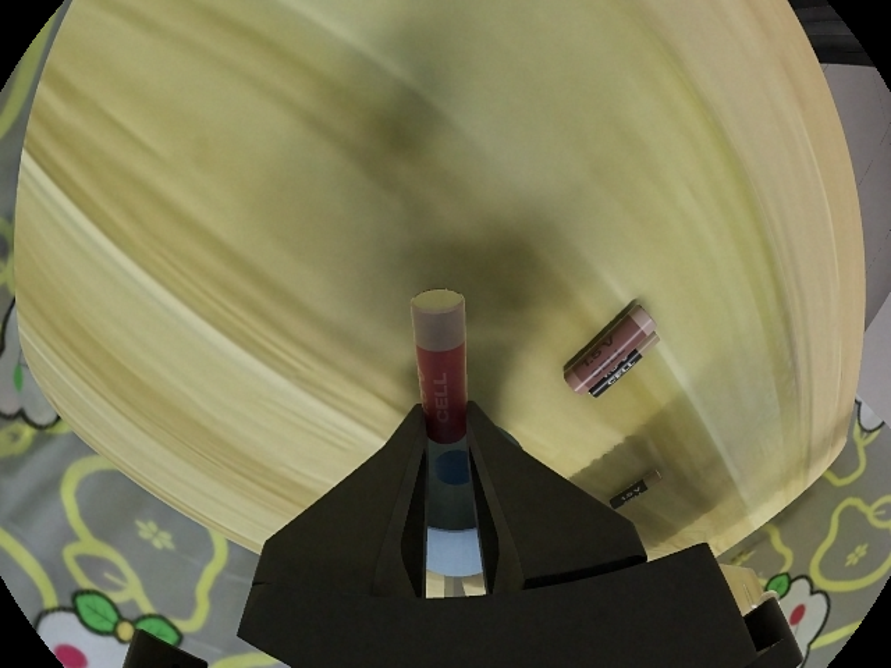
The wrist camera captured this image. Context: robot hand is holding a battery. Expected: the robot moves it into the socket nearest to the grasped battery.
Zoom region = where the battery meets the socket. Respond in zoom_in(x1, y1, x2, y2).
zoom_in(330, 280, 580, 530)
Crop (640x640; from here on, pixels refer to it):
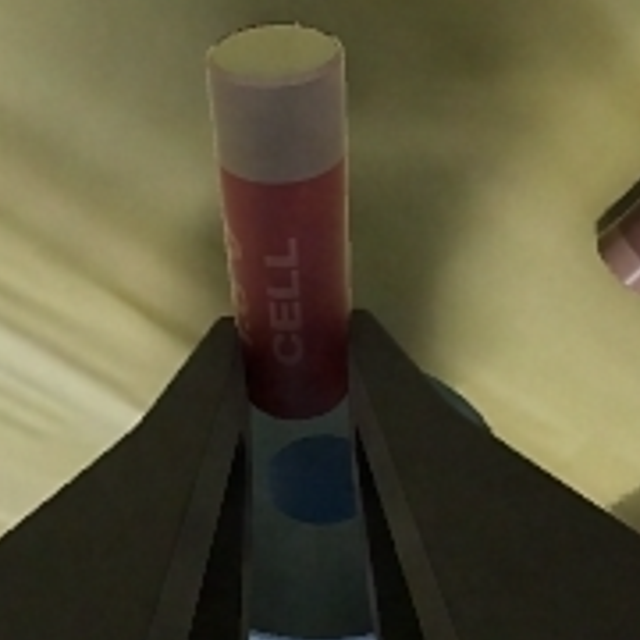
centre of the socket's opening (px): [322, 478]
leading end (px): [297, 389]
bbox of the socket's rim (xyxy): [264, 434, 380, 524]
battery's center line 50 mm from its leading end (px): [274, 52]
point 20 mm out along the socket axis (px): [319, 386]
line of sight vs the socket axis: 37 deg
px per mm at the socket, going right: 6.9
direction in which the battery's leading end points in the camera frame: [0.05, 0.85, 0.52]
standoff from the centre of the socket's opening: 16.7 mm
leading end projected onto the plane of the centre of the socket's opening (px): [302, 464]
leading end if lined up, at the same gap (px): [319, 403]
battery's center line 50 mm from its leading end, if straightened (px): [277, 51]
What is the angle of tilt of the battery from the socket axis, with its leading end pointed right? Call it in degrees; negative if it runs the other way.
0
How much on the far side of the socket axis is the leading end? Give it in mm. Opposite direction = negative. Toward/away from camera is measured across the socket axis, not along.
2.8
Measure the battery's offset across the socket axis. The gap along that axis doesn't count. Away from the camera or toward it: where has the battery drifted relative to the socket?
Away from it
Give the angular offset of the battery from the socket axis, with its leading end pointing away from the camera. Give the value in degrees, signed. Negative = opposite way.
0
